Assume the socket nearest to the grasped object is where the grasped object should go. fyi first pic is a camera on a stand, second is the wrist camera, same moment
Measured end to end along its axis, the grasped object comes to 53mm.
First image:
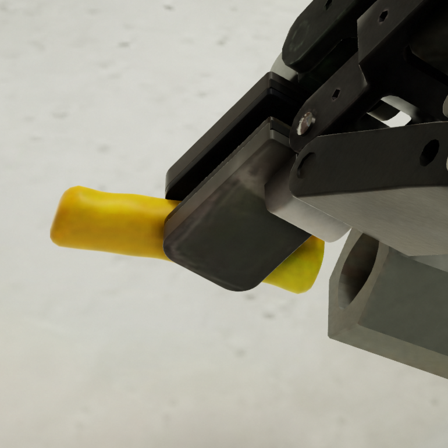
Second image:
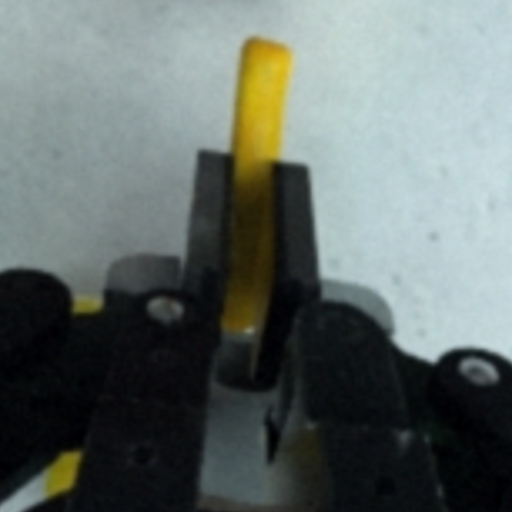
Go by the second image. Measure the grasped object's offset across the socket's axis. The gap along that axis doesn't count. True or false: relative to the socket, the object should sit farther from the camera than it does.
True

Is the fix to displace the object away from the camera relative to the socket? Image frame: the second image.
Yes

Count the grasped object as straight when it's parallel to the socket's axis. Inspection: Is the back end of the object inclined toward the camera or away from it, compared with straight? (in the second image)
The back end is inclined 9° away from the camera.

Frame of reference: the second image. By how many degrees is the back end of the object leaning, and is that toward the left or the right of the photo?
3°, toward the left.

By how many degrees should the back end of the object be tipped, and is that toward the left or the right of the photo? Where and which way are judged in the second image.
3°, toward the right.

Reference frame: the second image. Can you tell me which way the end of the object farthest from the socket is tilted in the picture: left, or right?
Left

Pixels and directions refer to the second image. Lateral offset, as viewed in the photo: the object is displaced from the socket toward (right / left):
Left

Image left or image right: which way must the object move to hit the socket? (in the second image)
Image right
